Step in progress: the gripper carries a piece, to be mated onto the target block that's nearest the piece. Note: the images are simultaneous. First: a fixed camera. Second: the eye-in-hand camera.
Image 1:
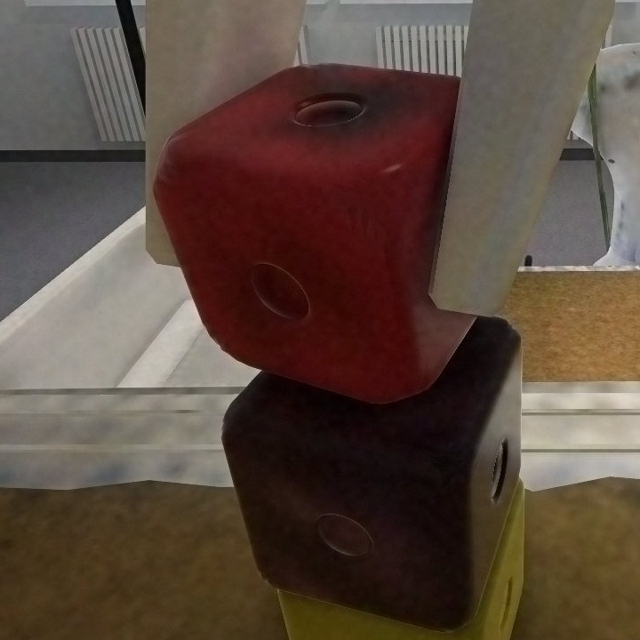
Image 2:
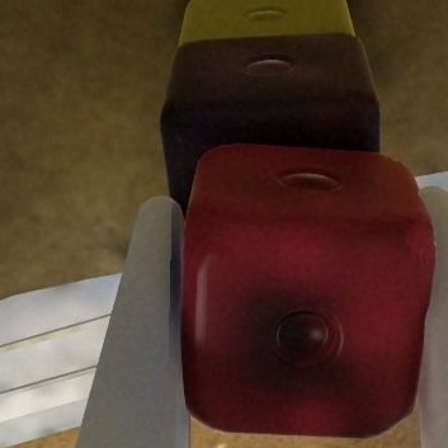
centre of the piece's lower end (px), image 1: (369, 316)
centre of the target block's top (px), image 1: (383, 358)
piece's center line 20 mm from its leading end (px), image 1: (346, 201)
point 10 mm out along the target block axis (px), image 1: (377, 301)
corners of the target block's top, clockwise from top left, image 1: (332, 286), (520, 314), (457, 463), (215, 413)
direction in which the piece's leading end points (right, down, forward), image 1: [0.05, 0.81, 0.59]
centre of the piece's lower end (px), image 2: (298, 239)
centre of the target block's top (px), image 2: (274, 206)
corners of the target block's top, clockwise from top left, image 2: (160, 117), (374, 106), (377, 285), (184, 295)
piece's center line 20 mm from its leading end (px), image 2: (301, 294)
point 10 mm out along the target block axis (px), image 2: (274, 237)
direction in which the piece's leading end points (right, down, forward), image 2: [-0.04, -0.39, 0.92]
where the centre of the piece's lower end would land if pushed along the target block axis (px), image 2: (297, 225)
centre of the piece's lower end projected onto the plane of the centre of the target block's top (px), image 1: (371, 339)
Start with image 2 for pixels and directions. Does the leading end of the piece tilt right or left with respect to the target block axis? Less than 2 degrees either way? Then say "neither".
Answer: neither
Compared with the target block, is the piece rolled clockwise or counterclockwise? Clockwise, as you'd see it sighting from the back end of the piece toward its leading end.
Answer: clockwise
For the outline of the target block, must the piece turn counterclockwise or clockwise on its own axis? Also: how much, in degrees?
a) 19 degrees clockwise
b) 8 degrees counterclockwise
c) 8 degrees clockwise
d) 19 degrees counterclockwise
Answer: b
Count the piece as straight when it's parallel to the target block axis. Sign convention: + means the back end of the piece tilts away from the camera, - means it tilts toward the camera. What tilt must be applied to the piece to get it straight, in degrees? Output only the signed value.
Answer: +7
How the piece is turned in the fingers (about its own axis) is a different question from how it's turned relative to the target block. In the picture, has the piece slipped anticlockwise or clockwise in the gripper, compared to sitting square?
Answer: clockwise
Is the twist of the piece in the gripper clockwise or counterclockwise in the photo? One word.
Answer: clockwise
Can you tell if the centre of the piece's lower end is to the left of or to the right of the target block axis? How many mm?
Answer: 3.7 mm right
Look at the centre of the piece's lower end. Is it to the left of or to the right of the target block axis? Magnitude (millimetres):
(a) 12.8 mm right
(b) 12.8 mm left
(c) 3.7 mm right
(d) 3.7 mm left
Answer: c
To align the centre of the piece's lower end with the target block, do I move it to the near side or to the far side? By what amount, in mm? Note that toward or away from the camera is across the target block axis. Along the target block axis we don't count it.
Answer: 3.8 mm to the near side
